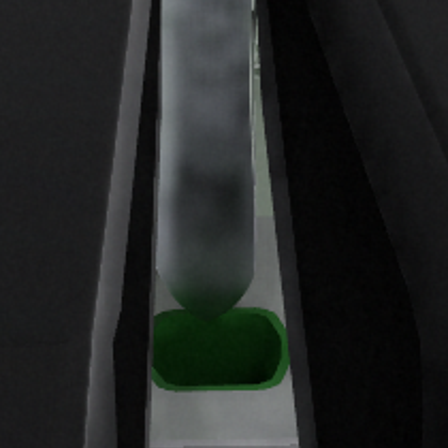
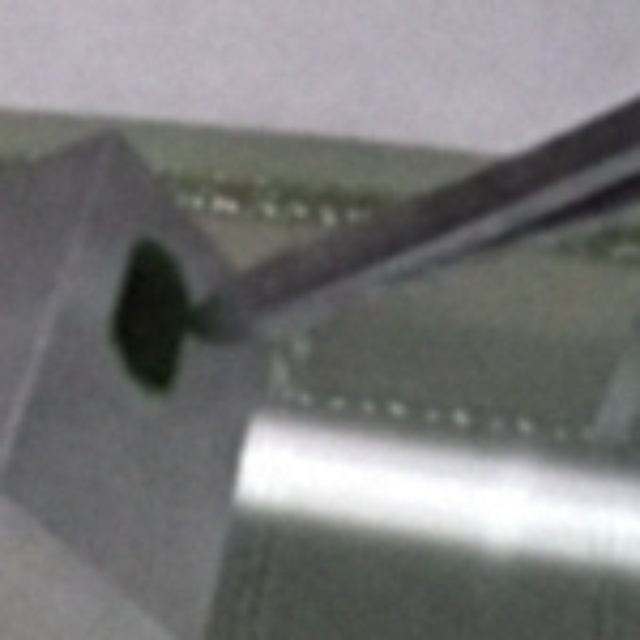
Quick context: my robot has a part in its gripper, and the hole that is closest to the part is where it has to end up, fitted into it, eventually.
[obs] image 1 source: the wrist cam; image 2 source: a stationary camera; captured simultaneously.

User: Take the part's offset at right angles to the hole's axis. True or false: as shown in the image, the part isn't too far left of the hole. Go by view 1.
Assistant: False
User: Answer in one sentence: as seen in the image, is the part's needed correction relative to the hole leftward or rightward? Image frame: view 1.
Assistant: Its needed correction is rightward.
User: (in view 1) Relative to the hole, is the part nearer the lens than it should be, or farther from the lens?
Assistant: Farther
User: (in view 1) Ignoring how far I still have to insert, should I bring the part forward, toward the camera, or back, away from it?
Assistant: I should bring it forward.
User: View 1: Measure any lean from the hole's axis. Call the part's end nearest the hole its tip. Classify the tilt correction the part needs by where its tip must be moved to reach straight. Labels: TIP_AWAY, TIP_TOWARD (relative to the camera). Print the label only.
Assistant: TIP_TOWARD
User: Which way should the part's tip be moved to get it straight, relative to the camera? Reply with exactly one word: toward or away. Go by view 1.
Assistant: toward
